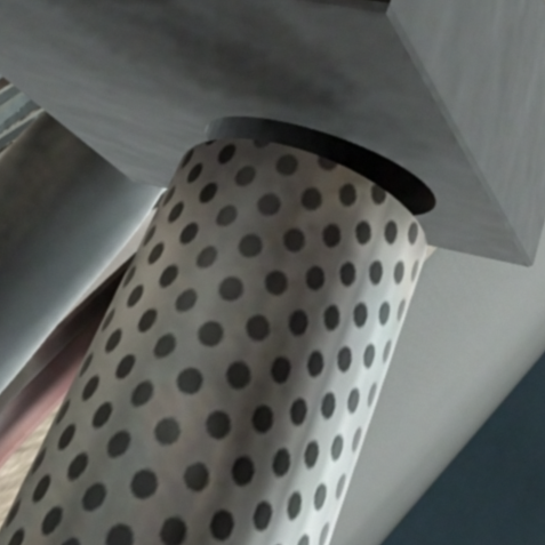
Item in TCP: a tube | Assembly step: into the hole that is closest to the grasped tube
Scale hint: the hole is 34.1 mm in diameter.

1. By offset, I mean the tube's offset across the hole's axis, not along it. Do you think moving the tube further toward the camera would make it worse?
Yes

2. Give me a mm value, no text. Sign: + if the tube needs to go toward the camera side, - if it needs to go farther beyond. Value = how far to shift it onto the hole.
-15.2

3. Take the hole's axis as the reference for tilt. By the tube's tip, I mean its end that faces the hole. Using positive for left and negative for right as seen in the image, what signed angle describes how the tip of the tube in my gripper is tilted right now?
-3°

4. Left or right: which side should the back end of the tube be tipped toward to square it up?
Right

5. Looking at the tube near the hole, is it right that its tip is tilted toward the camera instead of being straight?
No

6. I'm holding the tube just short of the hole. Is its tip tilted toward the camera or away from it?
Away from the camera.
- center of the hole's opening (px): (320, 169)
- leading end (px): (302, 212)
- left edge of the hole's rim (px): (204, 130)
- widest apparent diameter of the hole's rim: 242 px
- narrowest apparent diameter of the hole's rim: 66 px
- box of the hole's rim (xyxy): [204, 116, 436, 216]
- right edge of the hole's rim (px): (434, 207)
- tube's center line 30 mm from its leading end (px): (207, 442)
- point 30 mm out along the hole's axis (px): (246, 379)

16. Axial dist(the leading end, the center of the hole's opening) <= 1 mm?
no
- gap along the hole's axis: 10.3 mm
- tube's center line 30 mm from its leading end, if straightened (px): (217, 453)
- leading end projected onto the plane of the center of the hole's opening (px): (329, 138)
